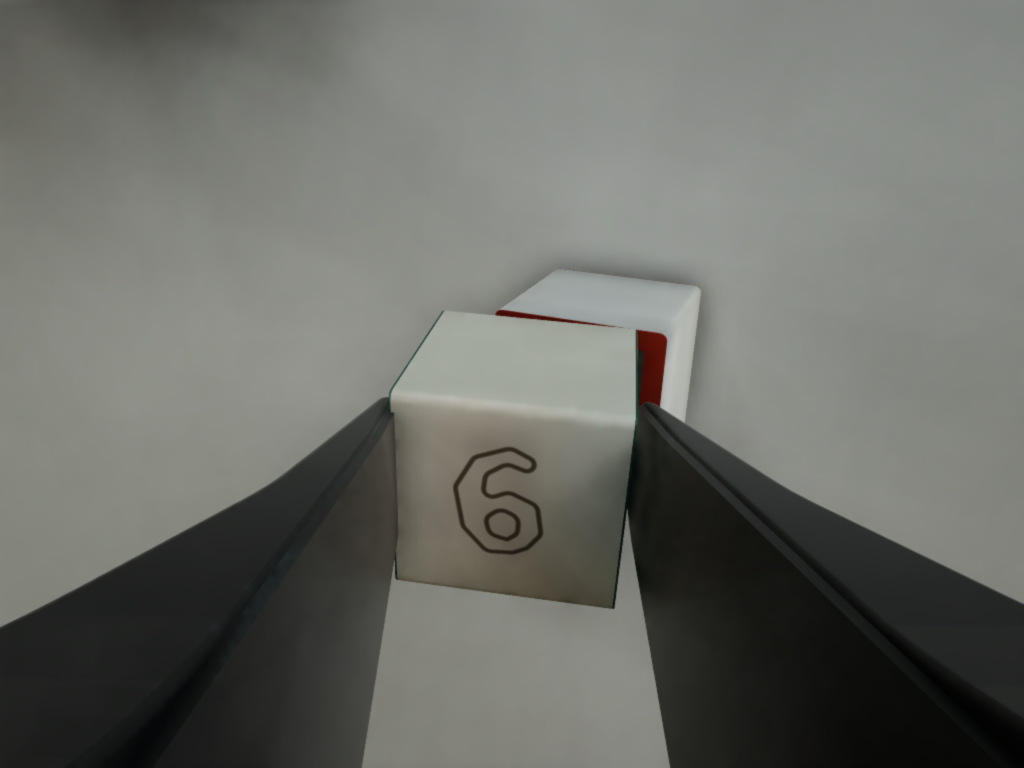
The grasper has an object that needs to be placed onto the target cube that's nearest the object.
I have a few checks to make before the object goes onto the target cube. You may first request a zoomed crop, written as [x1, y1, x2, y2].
[350, 180, 790, 620]
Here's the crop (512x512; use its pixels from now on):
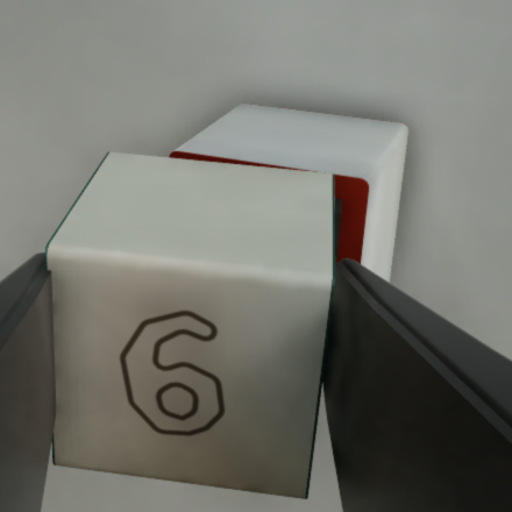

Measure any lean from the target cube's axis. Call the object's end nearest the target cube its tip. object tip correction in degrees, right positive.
13.9

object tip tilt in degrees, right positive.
-13.9

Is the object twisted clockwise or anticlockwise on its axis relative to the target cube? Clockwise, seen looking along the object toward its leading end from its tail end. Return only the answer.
clockwise

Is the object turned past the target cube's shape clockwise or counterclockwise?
clockwise

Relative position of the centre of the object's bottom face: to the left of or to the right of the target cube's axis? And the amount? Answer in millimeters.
4 mm left

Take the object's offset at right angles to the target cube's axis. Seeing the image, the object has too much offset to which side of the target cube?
The left

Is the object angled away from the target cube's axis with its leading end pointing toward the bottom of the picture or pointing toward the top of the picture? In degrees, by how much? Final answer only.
3.5° up

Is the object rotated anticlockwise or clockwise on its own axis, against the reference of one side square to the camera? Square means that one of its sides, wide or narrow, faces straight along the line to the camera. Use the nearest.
anticlockwise

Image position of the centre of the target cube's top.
(259, 260)

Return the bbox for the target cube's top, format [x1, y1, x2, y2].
[164, 149, 370, 370]

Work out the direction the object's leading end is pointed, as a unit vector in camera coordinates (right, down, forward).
[0.15, -0.43, 0.89]

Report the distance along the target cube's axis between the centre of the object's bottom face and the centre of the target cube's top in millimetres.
8 mm

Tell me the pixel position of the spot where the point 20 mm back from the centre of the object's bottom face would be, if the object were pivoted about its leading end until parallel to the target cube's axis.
(155, 320)

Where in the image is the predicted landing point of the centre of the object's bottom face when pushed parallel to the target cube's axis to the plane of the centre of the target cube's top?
(233, 239)

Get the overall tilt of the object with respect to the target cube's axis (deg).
14.3
